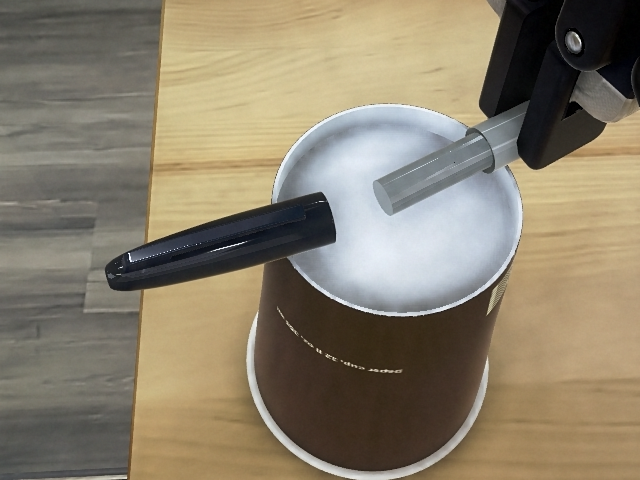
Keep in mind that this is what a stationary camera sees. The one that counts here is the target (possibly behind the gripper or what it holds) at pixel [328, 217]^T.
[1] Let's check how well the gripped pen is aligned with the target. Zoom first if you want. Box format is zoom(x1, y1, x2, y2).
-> zoom(260, 70, 510, 320)
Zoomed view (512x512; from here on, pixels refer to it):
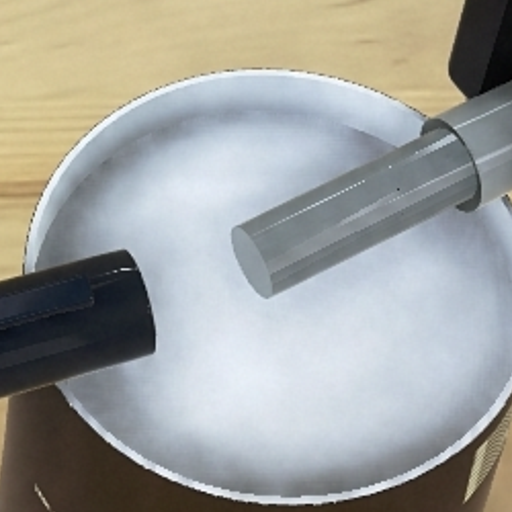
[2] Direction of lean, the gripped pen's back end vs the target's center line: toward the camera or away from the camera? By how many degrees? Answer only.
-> away, 3°
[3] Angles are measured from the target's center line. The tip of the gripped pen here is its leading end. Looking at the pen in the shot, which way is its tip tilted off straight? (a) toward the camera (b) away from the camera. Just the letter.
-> a
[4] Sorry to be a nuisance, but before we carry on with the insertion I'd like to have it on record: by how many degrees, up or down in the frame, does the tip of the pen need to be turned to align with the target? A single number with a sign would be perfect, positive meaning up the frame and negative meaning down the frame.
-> +10°
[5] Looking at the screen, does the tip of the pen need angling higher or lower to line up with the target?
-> Higher
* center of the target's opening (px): [139, 301]
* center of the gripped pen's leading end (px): [251, 263]
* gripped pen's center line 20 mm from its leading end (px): [401, 189]
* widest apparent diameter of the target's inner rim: 92 px
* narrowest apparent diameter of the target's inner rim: 16 px
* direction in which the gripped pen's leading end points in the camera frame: [-0.88, 0.43, -0.20]
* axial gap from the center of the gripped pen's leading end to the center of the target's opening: 12.8 mm
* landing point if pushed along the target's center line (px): [142, 293]
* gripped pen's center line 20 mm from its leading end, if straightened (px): [415, 217]
